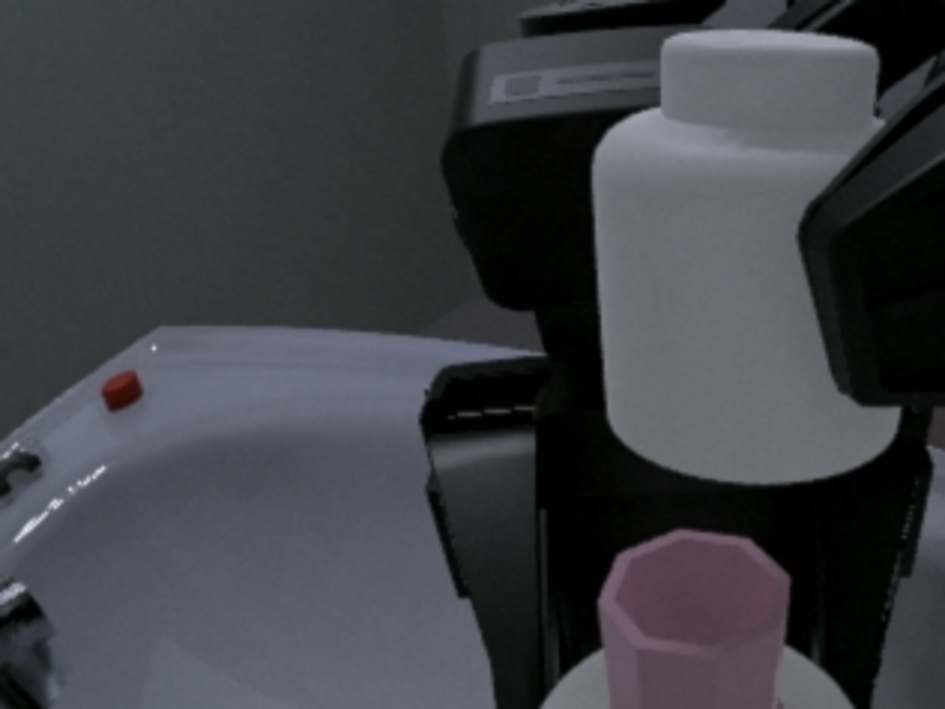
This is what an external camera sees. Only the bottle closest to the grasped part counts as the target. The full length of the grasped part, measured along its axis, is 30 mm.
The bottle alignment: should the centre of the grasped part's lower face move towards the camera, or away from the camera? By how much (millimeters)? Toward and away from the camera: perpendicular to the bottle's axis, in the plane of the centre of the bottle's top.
towards, 1.4 mm
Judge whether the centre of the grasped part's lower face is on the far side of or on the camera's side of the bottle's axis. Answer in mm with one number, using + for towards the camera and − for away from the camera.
-1.4
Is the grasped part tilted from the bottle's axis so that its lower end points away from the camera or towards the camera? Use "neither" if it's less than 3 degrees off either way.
neither
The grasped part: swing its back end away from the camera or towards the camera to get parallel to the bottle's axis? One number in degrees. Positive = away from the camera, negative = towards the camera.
0.2
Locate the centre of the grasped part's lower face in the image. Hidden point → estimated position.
(753, 401)
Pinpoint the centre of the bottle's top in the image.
(697, 588)
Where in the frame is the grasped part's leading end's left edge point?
(608, 400)
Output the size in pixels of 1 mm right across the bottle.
10.5
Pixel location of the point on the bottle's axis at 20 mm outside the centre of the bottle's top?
(699, 404)
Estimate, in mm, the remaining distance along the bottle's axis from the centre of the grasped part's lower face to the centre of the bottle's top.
19.6 mm
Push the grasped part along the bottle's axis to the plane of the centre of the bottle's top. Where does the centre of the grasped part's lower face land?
(743, 579)
